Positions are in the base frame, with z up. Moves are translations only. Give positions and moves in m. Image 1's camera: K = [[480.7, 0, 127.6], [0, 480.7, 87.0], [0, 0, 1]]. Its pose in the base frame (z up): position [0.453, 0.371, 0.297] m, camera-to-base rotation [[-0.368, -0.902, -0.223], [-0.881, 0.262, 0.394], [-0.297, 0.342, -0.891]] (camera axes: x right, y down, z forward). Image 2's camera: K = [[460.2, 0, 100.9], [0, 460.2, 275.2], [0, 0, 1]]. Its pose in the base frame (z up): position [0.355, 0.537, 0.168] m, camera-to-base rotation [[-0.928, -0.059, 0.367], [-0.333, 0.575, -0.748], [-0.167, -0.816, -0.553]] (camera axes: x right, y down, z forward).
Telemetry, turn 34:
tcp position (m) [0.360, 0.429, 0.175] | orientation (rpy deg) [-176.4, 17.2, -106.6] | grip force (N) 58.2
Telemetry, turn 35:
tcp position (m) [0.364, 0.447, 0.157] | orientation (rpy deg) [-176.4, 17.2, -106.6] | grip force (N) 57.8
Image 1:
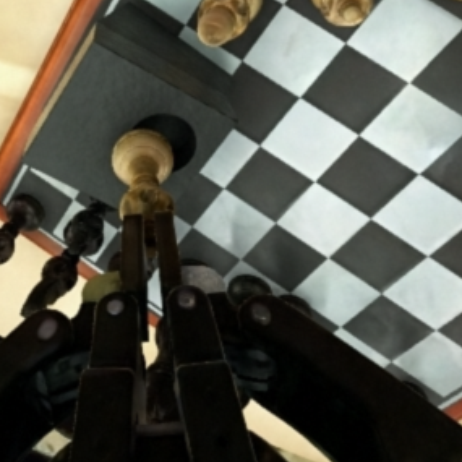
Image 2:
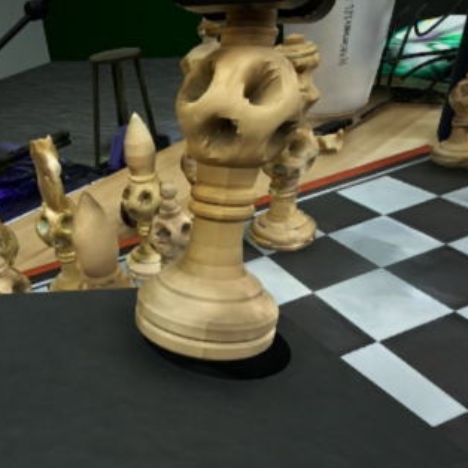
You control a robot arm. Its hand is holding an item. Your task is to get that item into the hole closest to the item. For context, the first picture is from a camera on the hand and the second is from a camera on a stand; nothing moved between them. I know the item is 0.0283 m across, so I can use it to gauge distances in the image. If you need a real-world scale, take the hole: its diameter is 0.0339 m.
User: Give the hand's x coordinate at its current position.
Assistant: 0.364

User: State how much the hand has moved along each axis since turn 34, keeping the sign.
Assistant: [0.004, 0.018, -0.018]

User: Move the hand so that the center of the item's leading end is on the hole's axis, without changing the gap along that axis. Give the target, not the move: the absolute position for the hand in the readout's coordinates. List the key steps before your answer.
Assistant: Now at [0.364, 0.447, 0.157]
Move by [-0.002, -0.009, -0.003]
x: 0.364 - 0.002 = 0.362
y: 0.447 - 0.009 = 0.438
z: 0.157 - 0.003 = 0.154
Final answer: [0.362, 0.438, 0.154]

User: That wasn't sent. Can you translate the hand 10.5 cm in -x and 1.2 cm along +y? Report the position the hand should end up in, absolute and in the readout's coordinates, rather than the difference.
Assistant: [0.259, 0.459, 0.157]
